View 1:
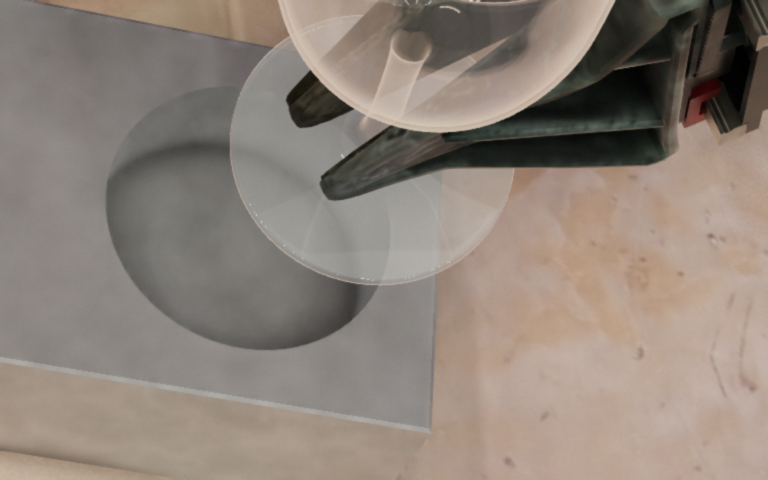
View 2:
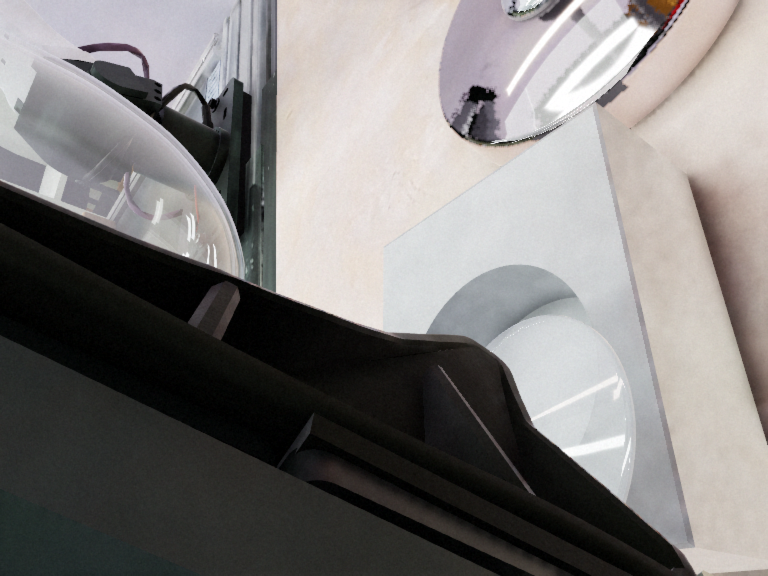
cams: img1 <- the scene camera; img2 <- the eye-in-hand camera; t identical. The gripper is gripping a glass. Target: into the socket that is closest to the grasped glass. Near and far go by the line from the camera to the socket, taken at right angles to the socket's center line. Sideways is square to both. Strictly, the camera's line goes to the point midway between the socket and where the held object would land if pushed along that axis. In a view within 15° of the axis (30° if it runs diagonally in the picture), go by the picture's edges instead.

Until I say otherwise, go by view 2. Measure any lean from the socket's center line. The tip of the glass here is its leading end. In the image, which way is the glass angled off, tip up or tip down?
Tip down
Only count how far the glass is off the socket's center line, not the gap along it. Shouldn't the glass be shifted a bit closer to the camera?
No
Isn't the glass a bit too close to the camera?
Yes
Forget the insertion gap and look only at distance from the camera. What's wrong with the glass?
Too close to the camera.
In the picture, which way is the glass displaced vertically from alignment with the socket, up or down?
Down
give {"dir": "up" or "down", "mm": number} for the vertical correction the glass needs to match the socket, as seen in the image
{"dir": "up", "mm": 15.6}
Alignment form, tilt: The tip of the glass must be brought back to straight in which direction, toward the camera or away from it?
The tip must be brought back 11° away from the camera.
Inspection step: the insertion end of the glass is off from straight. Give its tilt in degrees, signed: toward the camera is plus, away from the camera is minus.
11°
